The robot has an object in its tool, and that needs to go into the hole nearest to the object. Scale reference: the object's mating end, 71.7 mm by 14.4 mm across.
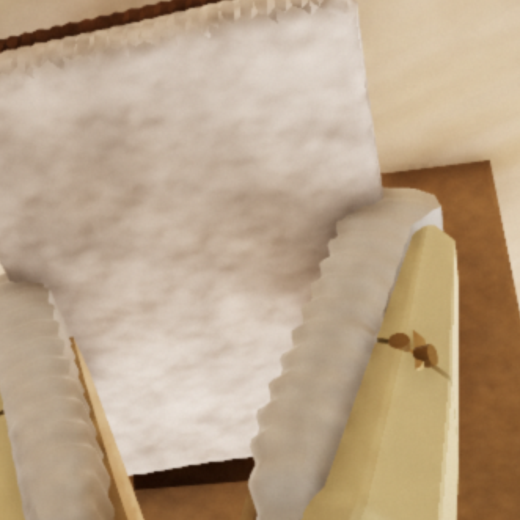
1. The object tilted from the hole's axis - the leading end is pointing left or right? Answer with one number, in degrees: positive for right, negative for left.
0
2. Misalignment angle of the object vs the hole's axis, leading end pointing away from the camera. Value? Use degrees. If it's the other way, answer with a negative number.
-22
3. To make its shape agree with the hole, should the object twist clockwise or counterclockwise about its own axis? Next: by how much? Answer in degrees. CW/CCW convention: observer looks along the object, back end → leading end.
1° clockwise
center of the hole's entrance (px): [259, 445]
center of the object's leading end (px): [256, 439]
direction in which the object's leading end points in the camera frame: [0.24, 0.68, 0.69]
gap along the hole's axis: 0.0043 m
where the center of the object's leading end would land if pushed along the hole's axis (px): [258, 444]
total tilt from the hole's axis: 22°
